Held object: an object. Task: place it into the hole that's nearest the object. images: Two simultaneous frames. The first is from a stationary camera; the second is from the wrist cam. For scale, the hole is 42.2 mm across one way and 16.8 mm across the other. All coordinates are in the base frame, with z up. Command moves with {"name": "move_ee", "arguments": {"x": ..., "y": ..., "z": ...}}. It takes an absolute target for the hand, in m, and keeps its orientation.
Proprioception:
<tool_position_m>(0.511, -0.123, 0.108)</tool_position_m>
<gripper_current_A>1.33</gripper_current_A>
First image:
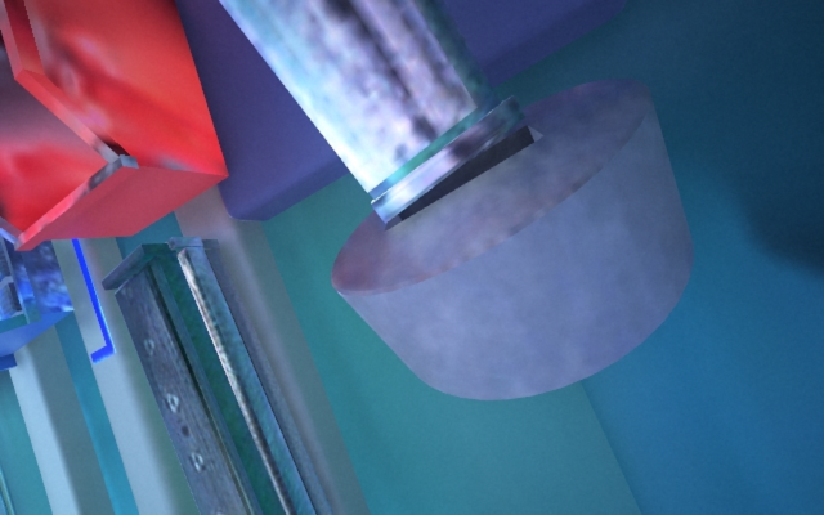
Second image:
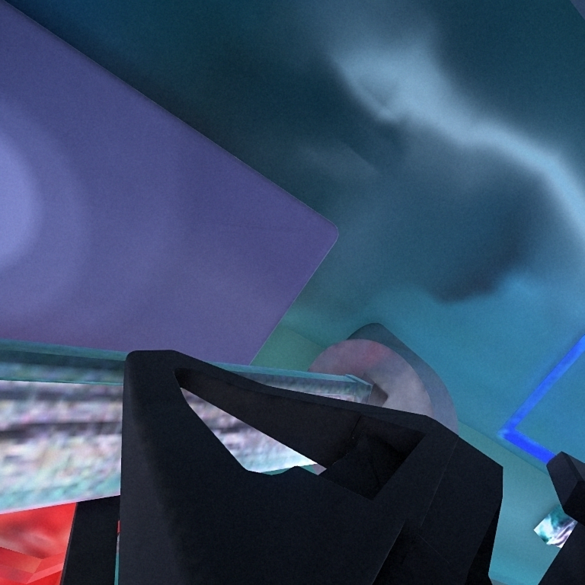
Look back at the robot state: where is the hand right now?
(0.511, -0.123, 0.108)
